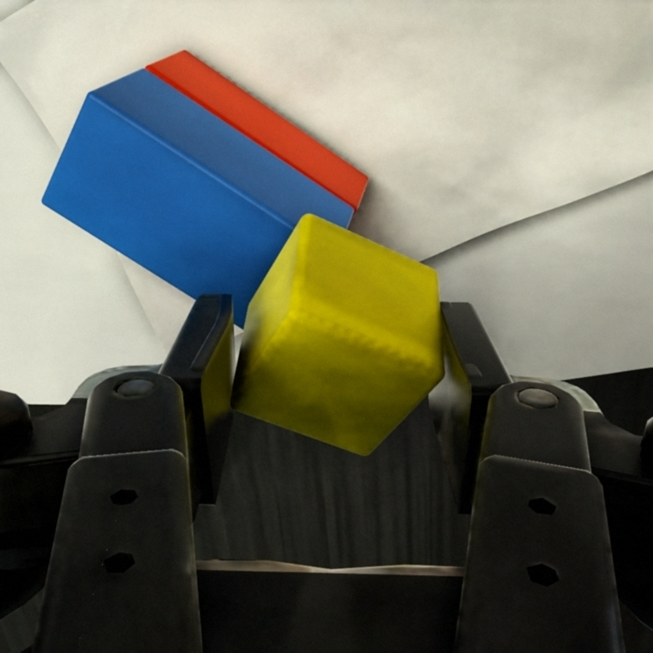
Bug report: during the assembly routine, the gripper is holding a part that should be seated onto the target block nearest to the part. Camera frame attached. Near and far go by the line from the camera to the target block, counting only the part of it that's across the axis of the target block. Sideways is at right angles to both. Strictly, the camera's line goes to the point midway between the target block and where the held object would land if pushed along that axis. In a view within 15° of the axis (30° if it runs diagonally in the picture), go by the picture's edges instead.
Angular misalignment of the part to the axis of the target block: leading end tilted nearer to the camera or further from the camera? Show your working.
Leading end at (340, 286)
20 mm back along its center line: (335, 361)
If it were straight, that would be at (324, 335)
The difference has a component of 18.6 px further from the camera
At about 4.91 px/mm, that's 18.6 / 4.91 = 3.8 mm
Its back end leans asin(3.8 / 20) = 11° that way, so its leading end points nearer to the camera
So: Nearer
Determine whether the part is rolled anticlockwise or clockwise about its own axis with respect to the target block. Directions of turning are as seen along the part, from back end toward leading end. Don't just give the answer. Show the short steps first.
Across its leading end, its midline runs from (274, 258) to (403, 313)
Matched to the target block, that would run from (276, 255) to (401, 316)
So it's rolled about 4° anticlockwise
So: Anticlockwise
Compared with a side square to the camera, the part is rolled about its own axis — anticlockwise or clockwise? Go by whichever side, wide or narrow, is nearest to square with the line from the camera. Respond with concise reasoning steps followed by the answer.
Across its leading end, its midline runs from (274, 258) to (403, 313)
Square to the camera, that would run from (268, 281) to (413, 292)
So it's rolled about 25° clockwise
So: Clockwise
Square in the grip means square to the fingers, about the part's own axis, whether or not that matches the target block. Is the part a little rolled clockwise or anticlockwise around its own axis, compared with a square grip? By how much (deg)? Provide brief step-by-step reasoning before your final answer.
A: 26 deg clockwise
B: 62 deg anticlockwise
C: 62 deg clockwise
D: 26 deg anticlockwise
Across its leading end, its midline runs from (274, 258) to (403, 313)
Square in the fingers, that would run from (268, 283) to (413, 290)
So it's rolled about 26° clockwise
So: A
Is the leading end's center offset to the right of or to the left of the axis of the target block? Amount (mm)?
Right, 32.8 mm
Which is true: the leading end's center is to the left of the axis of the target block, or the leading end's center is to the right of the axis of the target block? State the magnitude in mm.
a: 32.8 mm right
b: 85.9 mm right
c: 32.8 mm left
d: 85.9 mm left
a
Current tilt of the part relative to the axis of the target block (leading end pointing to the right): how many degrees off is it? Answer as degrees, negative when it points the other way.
-13
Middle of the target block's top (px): (185, 228)
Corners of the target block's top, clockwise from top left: (86, 89), (338, 255), (270, 350), (37, 203)
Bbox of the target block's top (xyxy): [37, 89, 338, 350]
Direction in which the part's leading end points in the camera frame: [0.06, -0.70, 0.71]
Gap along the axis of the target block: 7.7 mm
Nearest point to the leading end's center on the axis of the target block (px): (172, 242)
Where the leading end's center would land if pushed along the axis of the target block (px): (346, 271)
